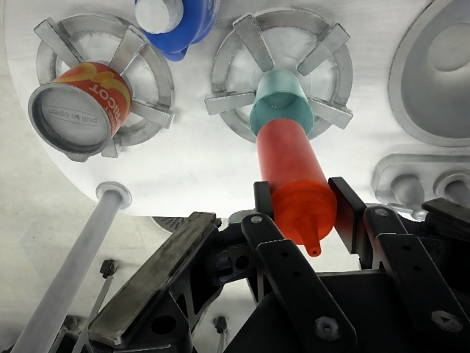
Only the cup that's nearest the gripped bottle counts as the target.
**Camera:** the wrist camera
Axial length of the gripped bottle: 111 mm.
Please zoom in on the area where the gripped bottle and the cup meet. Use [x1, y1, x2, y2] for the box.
[160, 30, 450, 320]
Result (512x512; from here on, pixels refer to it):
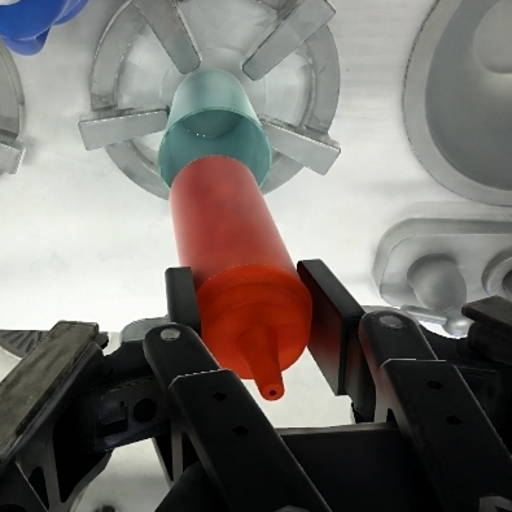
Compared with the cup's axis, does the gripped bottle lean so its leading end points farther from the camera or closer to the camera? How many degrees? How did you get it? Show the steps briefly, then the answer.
Leading end at (212, 195)
50 mm back along its center line: (232, 259)
If it were straight, that would be at (219, 271)
The difference has a component of 9.9 px closer to the camera
At about 2.48 px/mm, that's 9.9 / 2.48 = 4.0 mm
Its rear end leans asin(4.0 / 50) = 5° that way, so its leading end points farther from the camera
Answer: 5° farther
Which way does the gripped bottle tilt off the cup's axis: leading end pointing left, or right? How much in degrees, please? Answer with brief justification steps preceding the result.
Leading end at (212, 195)
50 mm back along its center line: (232, 259)
If it were straight, that would be at (219, 271)
The difference has a component of 13.6 px right
At about 3.11 px/mm, that's 13.6 / 3.11 = 4.4 mm
Its rear end leans asin(4.4 / 50) = 5° that way, so its leading end points left
Answer: 5° left
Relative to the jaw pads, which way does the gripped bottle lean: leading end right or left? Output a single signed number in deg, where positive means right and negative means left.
0
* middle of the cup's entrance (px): (214, 161)
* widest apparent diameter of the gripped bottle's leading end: 89 px
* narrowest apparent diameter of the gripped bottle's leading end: 79 px
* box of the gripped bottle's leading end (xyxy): [169, 154, 257, 234]
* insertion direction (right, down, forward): [0.07, -0.58, 0.81]
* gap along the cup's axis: 29.0 mm
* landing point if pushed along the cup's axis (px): (210, 163)
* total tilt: 7°
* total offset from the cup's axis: 2.0 mm
